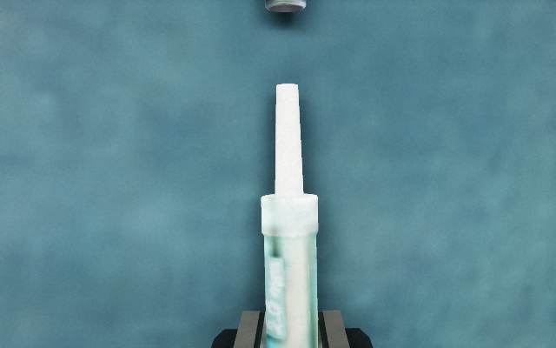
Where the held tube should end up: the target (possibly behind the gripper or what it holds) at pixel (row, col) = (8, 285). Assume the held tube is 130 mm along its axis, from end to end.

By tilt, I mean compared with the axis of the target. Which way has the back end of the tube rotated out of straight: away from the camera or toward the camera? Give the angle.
Toward the camera, 7°

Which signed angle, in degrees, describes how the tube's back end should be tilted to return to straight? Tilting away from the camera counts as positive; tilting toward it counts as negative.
+7°

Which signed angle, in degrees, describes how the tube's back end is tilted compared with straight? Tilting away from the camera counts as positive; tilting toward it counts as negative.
-7°
